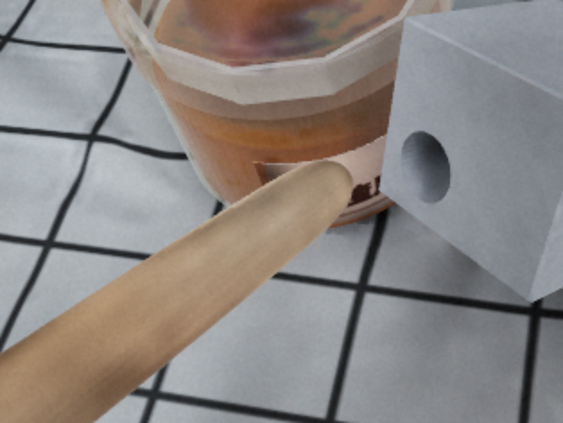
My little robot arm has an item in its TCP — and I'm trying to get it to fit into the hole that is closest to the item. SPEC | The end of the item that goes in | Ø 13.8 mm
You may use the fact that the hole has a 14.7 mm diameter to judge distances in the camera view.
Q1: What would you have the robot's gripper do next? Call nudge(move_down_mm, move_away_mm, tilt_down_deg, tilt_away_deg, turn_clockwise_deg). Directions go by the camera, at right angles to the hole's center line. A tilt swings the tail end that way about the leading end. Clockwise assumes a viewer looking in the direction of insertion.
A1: nudge(2.8, -2.2, -16, 7, 0)
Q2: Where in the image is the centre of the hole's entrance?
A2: [424, 167]
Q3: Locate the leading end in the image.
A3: [340, 176]
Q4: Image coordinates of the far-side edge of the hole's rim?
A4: [402, 173]
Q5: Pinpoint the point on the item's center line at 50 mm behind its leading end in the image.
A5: [124, 333]
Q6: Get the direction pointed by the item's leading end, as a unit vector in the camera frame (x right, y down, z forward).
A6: [0.60, -0.52, 0.61]
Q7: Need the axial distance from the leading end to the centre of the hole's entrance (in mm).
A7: 19 mm
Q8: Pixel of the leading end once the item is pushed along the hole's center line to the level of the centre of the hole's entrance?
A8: [414, 156]
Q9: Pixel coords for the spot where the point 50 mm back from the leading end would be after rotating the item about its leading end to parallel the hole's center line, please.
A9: [70, 250]
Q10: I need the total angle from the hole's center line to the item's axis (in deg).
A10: 17°
